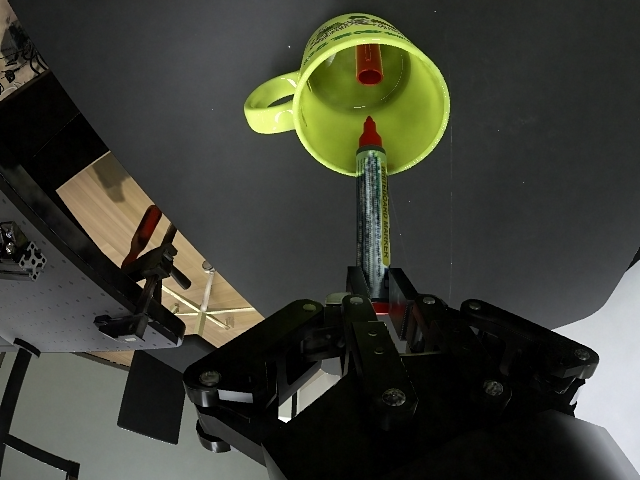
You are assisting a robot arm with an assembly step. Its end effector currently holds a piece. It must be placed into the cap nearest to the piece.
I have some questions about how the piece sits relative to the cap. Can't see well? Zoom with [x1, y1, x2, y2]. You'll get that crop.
[300, 50, 430, 180]
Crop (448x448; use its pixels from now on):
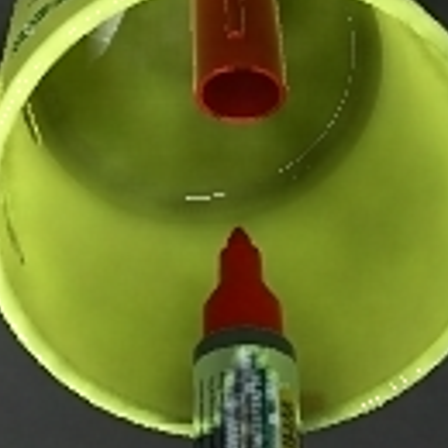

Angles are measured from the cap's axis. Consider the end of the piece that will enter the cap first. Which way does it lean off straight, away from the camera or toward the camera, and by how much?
Away from the camera, 3°

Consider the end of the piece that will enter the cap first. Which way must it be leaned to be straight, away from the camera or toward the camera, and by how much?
Toward the camera, 3°

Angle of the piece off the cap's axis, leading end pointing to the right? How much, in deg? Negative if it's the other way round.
0

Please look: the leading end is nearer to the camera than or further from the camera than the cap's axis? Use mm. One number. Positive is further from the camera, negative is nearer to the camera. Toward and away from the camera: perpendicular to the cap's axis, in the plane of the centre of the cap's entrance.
+2.5
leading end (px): [238, 227]
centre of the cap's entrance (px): [240, 94]
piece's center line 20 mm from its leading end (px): [242, 319]
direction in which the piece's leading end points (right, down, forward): [0.03, -0.97, 0.25]
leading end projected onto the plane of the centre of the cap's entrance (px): [232, 103]
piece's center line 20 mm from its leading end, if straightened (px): [242, 322]
